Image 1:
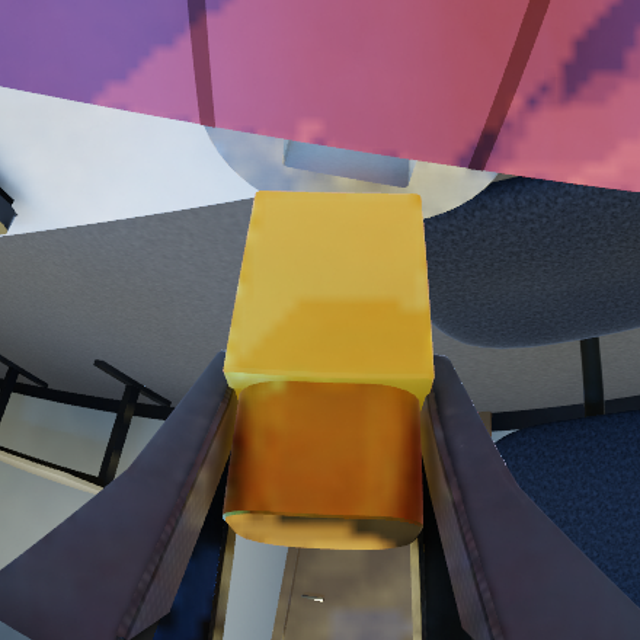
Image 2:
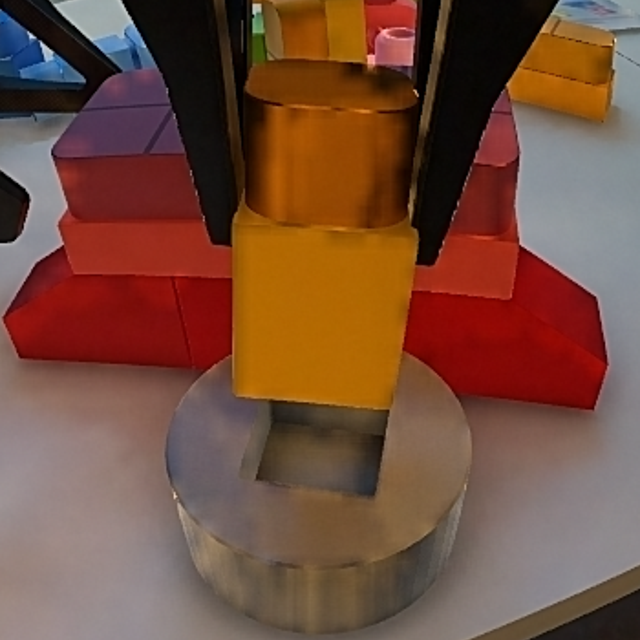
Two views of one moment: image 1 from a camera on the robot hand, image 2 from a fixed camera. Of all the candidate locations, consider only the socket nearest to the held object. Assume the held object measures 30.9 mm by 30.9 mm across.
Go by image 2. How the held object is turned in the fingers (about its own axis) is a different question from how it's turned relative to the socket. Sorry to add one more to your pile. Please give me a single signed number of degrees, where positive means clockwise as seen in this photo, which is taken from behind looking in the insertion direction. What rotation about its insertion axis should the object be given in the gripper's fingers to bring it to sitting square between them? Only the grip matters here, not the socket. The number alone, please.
2

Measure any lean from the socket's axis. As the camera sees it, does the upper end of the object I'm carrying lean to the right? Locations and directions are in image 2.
Yes

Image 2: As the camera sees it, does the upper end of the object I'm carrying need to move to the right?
No

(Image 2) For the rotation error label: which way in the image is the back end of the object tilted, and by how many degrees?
Right, 6°

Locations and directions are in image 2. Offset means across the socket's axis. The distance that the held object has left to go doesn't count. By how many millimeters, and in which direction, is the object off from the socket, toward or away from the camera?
2.3 mm toward the camera

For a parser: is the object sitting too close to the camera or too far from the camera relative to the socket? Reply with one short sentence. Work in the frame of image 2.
It is too close to the camera.

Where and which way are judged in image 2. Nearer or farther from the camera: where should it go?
farther

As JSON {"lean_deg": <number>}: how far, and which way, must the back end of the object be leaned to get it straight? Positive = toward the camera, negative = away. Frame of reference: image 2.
{"lean_deg": 6}

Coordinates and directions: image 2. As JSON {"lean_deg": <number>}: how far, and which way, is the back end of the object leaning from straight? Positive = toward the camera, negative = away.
{"lean_deg": -6}

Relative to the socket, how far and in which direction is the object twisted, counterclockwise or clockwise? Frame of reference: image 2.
It's twisted 8° counterclockwise.

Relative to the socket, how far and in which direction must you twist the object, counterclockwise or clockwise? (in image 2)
Twist it 8° clockwise.
